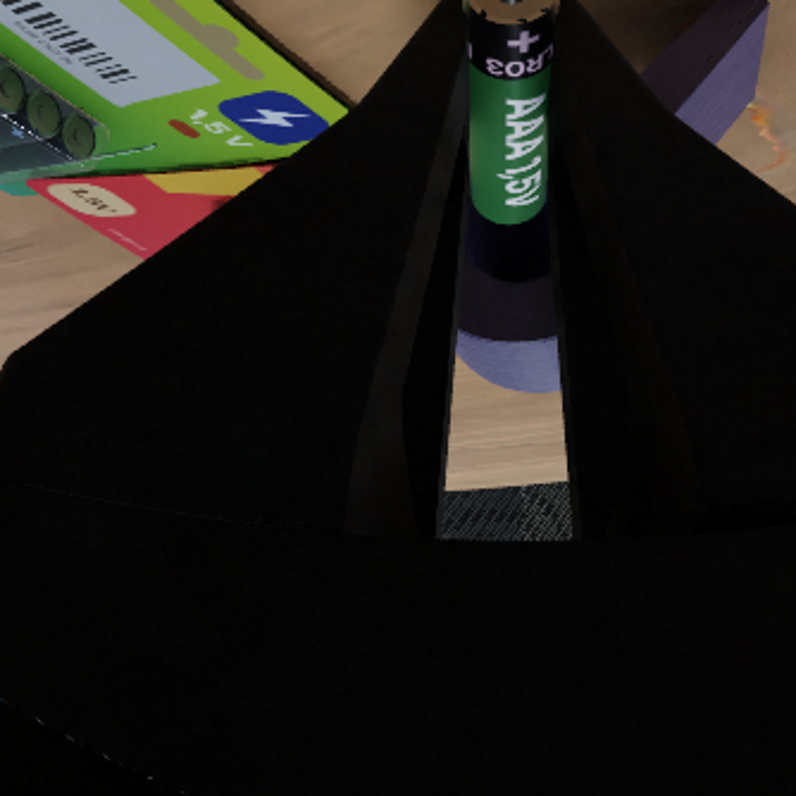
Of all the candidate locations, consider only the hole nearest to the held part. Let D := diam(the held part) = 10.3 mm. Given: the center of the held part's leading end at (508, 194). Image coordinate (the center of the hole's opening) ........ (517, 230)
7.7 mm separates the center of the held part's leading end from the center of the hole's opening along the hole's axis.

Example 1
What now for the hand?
Tilt the held part's rear end 9° to the left and 5° toward the viewer, pivoting on its leading end. Move the held part 2.6 mm toward the viewer. Then push it straight in.

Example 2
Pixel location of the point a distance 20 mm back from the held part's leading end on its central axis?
(509, 114)

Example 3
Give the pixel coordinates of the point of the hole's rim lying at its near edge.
(533, 280)

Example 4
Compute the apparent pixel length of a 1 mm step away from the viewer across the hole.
6.3

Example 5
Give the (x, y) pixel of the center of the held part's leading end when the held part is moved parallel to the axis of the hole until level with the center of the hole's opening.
(514, 214)

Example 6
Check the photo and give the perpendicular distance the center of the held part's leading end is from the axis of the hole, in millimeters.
2.6
